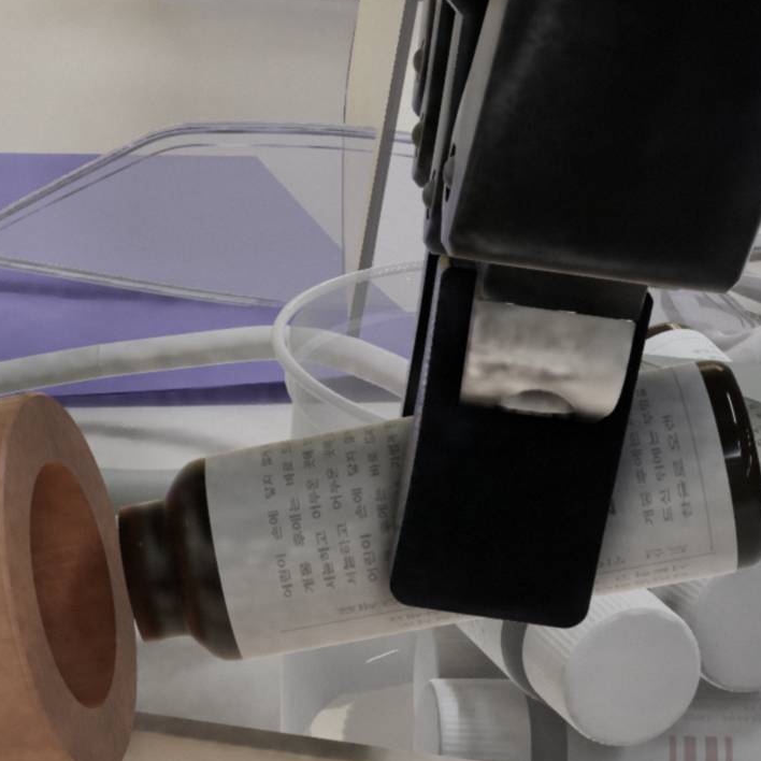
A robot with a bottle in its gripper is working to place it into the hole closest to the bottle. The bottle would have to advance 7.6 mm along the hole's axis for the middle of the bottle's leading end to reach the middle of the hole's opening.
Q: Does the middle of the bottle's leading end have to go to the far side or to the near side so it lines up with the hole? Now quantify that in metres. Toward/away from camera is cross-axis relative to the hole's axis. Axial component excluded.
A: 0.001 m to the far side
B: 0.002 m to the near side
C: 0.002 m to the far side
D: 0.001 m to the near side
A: A
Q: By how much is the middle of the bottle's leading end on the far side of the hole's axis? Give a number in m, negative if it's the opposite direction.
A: -0.001
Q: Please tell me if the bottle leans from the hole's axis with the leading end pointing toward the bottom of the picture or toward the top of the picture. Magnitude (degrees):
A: 1° down
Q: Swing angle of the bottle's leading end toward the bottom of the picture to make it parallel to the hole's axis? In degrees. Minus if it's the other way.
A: -1
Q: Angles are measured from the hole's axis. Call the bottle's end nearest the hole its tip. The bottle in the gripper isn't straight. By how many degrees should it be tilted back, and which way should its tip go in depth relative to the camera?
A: 8°, tip away from the camera
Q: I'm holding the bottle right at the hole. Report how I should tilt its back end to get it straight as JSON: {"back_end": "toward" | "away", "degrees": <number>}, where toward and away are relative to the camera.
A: {"back_end": "toward", "degrees": 8}
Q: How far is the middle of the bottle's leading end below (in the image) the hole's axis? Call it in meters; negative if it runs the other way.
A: 0.000
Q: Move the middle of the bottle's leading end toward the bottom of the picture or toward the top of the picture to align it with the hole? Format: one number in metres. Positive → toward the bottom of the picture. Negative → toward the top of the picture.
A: 0.000
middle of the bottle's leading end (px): [134, 575]
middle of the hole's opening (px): [74, 584]
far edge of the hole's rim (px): [110, 577]
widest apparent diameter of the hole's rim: 251 px
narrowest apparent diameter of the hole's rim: 76 px
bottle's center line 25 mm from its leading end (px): [348, 535]
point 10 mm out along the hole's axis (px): [156, 569]
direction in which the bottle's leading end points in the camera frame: [-0.97, 0.19, 0.13]
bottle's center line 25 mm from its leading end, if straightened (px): [345, 537]
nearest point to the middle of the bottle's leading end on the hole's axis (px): [136, 573]
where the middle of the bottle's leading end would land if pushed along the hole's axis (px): [72, 586]
